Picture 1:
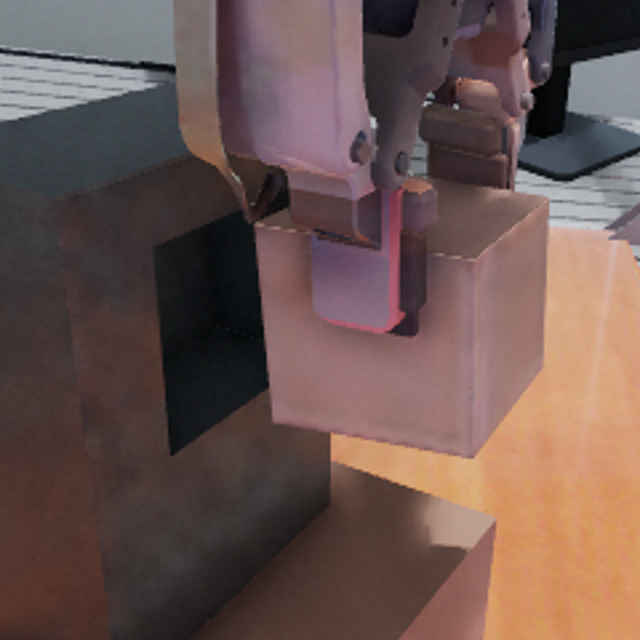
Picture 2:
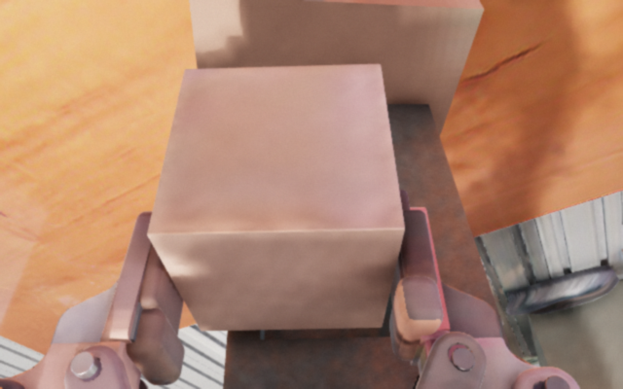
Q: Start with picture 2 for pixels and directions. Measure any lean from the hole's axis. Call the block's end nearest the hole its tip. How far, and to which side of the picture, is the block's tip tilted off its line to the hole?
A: 3° to the right
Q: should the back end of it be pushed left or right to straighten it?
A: right
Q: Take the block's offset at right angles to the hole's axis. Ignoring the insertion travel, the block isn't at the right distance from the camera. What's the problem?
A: It's too close to the camera.
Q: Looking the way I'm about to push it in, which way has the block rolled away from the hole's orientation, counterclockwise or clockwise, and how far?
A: Clockwise, 2°.
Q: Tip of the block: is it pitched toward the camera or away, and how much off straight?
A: Away, 6°
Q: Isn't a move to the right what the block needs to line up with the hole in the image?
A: Yes
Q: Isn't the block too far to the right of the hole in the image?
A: No
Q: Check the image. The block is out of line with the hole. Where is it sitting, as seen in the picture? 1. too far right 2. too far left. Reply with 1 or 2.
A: 2
